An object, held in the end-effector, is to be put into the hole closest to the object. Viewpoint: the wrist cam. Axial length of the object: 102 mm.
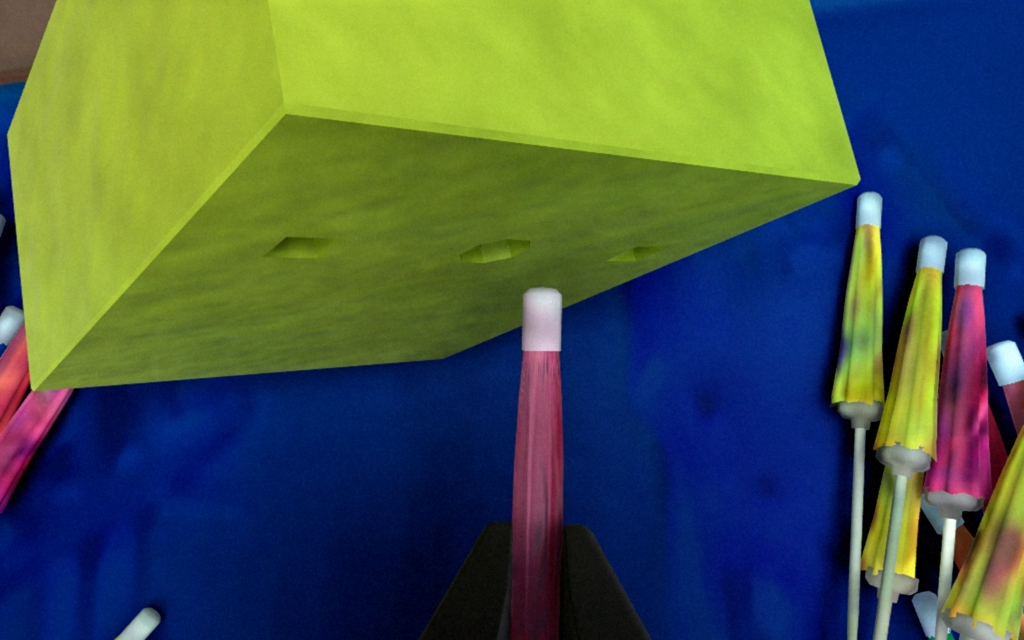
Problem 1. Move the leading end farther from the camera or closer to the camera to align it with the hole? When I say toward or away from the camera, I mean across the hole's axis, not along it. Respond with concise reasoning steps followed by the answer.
Leading end at (542, 287), hole at (495, 251)
Gap along the axis ≈ 5.4 mm
Pushed straight in, it lands at (534, 248)
Its miss has a component of 4.4 px farther from the camera
Scale that way ≈ 1.98 px/mm
Offset = 4.4 / 1.98 = 2.2 mm
Answer: closer

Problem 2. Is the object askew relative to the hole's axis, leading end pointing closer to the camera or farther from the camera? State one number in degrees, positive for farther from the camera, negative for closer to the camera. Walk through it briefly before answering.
If it were straight, the object would be seen about 78° from end-on
It's seen about 87° from end-on
Its rear end leans 87 - 78 = 9° farther from the camera, so its leading end points closer to the camera
Answer: -9

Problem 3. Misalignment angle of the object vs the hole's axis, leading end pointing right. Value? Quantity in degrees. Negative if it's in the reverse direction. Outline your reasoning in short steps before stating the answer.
Leading end at (542, 287)
30 mm back along its center line: (537, 516)
If it were straight, that would be at (590, 517)
The difference has a component of 52.6 px left
At about 7.83 px/mm, that's 52.6 / 7.83 = 6.7 mm
Its rear end leans asin(6.7 / 30) = 13° that way, so its leading end points right
Answer: 13
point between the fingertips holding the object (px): (536, 559)
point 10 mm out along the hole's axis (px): (510, 325)
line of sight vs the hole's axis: 75°
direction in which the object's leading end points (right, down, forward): [0.02, -1.00, 0.01]
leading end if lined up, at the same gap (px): (503, 291)
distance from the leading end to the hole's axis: 5.6 mm
